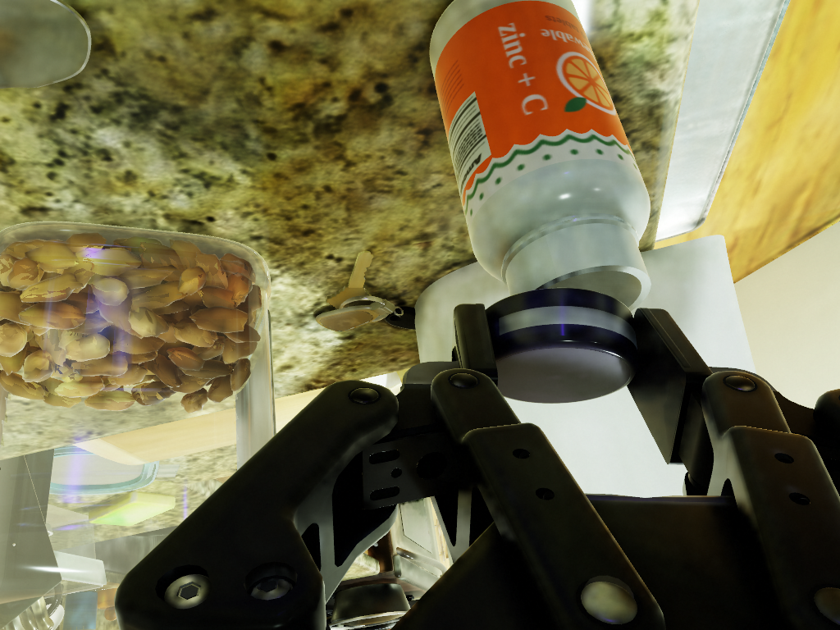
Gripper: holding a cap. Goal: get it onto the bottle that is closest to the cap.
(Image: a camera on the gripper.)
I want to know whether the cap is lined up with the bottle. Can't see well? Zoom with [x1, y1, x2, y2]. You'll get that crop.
[430, 130, 760, 460]
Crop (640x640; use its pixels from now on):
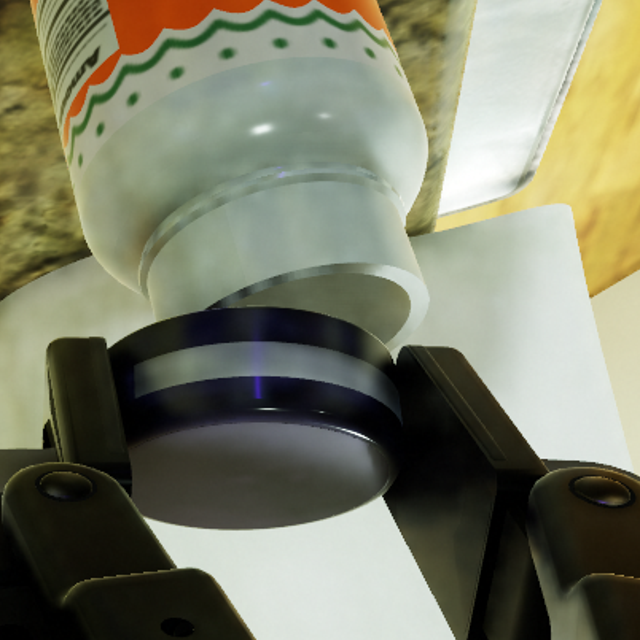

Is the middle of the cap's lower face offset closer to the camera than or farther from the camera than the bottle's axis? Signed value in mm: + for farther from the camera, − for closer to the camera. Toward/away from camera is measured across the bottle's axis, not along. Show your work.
Leading end at (239, 378), bottle at (296, 335)
Gap along the axis ≈ 5.3 mm
Pushed straight on, it lands at (229, 344)
Its miss has a component of 9.5 px closer to the camera
Scale that way ≈ 3.27 px/mm
Offset = 9.5 / 3.27 = 2.9 mm
Answer: -2.9

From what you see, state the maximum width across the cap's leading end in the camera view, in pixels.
305 px

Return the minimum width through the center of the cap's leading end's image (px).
135 px

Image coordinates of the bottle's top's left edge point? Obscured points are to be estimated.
(167, 371)

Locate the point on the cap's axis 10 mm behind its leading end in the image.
(243, 447)

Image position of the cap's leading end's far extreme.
(258, 438)

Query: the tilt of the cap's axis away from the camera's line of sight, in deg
63 deg

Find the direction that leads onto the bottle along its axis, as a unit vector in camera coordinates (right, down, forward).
[-0.15, -0.87, 0.47]

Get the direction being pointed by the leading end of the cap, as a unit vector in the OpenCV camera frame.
[0.04, -0.88, 0.46]

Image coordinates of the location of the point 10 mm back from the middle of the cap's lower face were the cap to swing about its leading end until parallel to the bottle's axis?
(257, 445)
